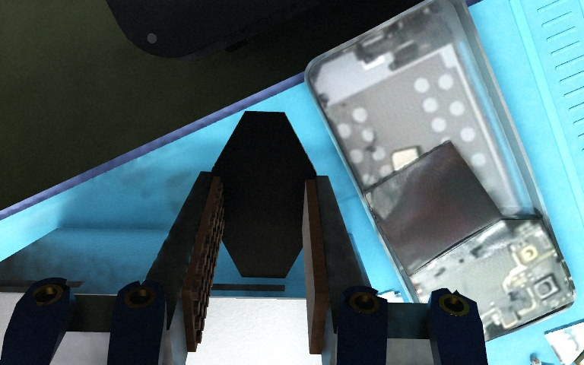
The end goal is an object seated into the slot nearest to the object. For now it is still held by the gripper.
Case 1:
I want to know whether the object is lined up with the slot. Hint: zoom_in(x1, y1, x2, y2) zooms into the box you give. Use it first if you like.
zoom_in(90, 50, 400, 360)
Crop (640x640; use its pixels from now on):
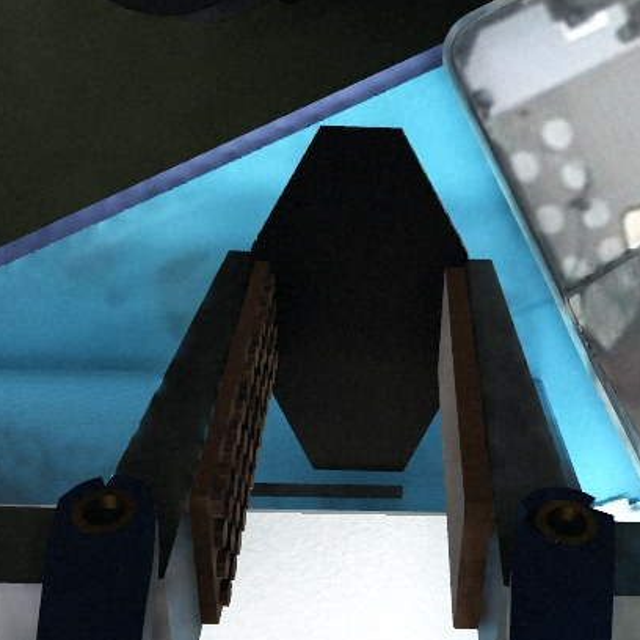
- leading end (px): (358,467)
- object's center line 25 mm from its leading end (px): (359,351)
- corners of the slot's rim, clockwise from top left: (208,481), (402,485), (402,499), (201,495)
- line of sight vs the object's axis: 49 degrees
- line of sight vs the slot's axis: 65 degrees
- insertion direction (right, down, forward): [-0.01, 0.98, 0.21]
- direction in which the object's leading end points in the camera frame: [-0.04, 0.88, 0.48]
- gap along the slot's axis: 4.2 mm
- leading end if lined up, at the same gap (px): (303,468)
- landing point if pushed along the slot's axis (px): (358,489)
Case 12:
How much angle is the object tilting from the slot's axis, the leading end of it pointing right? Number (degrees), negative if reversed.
0
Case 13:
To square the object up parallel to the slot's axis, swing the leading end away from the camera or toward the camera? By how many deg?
toward, 16 degrees
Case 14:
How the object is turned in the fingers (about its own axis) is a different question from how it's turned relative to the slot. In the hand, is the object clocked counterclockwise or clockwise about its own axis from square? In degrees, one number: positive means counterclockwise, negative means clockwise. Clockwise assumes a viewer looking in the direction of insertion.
-1
